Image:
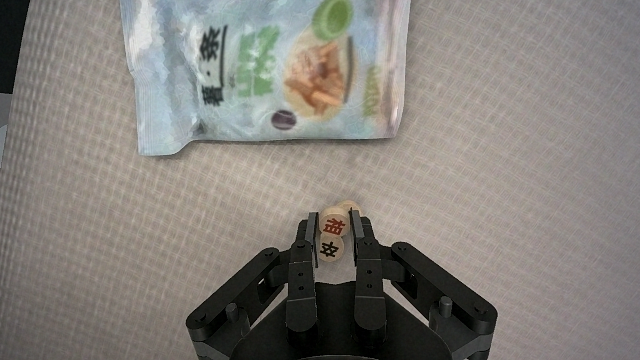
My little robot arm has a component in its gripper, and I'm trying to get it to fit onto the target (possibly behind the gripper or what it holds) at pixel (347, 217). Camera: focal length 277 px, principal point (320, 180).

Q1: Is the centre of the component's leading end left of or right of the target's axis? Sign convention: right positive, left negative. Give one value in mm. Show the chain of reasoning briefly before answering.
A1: Leading end at (334, 217), target at (347, 217)
Gap along the axis ≈ 10.0 mm
Pushed straight on, it lands at (334, 213)
Its miss has a component of 13.1 px left
Scale that way ≈ 1.25 px/mm
Offset = 13.1 / 1.25 = 10.5 mm
Answer: -10.5
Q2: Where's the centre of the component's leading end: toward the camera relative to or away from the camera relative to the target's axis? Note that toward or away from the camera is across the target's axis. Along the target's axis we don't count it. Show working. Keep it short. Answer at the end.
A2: Leading end at (334, 217), target at (347, 217)
Gap along the axis ≈ 10.0 mm
Pushed straight on, it lands at (334, 213)
Its miss has a component of 5.8 px toward the camera
Scale that way ≈ 1.2 px/mm
Offset = 5.8 / 1.2 = 4.8 mm
Answer: toward
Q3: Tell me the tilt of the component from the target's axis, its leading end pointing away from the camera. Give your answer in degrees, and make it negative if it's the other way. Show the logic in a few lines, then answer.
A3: If it were straight, the component would be seen about 19° from end-on
It's seen about 38° from end-on
Its rear end leans 38 - 19 = 19° away from the camera, so its leading end points toward the camera
Answer: -19
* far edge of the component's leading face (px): (336, 229)
